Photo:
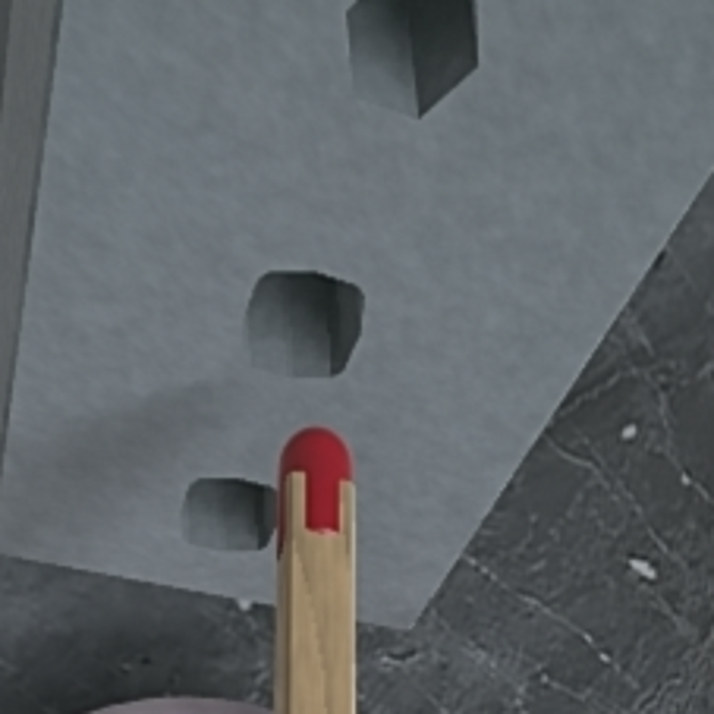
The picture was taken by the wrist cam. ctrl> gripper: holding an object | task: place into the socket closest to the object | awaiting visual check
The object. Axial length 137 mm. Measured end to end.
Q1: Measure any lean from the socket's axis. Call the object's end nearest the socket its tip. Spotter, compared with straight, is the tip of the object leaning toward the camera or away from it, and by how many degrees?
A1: Away from the camera, 2°
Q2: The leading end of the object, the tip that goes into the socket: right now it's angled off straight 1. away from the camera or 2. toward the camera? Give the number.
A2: 1
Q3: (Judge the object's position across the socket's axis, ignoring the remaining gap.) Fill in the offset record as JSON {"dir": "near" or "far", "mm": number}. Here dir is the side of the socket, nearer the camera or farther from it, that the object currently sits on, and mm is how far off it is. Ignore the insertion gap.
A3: {"dir": "near", "mm": 4}
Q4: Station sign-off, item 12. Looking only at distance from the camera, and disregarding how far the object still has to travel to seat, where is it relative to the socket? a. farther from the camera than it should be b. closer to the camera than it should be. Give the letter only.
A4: b
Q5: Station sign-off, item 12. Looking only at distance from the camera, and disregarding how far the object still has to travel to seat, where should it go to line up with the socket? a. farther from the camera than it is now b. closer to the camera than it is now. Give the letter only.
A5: a
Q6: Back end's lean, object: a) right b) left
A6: b
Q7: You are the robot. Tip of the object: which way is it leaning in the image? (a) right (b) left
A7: a
